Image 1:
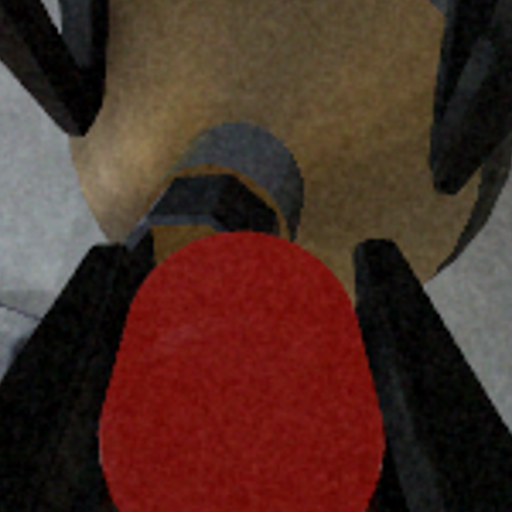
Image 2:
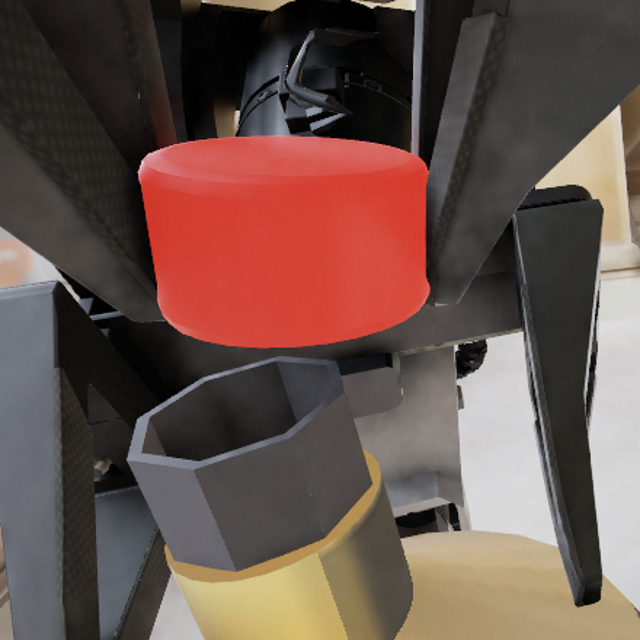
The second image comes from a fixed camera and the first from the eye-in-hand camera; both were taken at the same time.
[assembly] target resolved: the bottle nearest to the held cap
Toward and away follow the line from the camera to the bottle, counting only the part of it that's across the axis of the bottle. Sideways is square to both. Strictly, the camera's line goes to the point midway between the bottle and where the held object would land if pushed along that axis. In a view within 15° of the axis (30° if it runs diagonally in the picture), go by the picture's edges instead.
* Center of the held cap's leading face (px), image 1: [242, 338]
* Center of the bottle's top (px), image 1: [188, 293]
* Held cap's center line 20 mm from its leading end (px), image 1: [241, 453]
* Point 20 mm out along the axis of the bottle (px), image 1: [148, 380]
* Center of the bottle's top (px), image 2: [242, 404]
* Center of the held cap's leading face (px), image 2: [306, 302]
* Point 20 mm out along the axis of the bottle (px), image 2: [192, 267]
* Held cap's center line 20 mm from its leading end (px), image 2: [294, 153]
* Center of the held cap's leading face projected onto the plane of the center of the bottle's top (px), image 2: [329, 377]
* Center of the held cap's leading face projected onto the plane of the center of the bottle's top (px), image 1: [256, 290]
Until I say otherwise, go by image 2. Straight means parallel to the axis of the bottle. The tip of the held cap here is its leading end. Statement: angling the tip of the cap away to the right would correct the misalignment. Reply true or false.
true
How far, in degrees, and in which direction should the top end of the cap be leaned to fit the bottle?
10° to the left
